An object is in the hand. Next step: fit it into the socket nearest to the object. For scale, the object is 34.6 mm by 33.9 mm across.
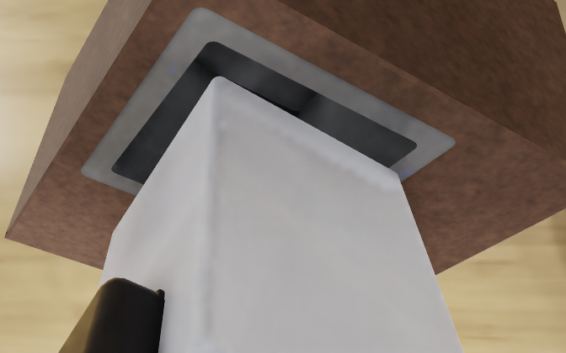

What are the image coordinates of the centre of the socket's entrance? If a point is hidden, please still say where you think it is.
[256, 158]
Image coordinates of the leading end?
[253, 203]
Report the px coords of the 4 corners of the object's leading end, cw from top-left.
[216, 70], [400, 172], [282, 307], [110, 233]
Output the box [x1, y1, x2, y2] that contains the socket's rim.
[108, 38, 420, 240]
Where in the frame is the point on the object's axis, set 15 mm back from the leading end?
[255, 265]
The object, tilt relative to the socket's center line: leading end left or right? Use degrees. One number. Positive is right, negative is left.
-5
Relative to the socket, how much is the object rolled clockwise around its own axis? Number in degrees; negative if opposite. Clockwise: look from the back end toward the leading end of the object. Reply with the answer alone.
0
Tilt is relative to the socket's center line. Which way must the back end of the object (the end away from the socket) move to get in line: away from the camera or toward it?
Away from the camera
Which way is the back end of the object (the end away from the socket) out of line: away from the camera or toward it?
Toward it
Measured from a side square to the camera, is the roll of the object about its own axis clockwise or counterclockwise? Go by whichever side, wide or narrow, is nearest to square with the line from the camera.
clockwise
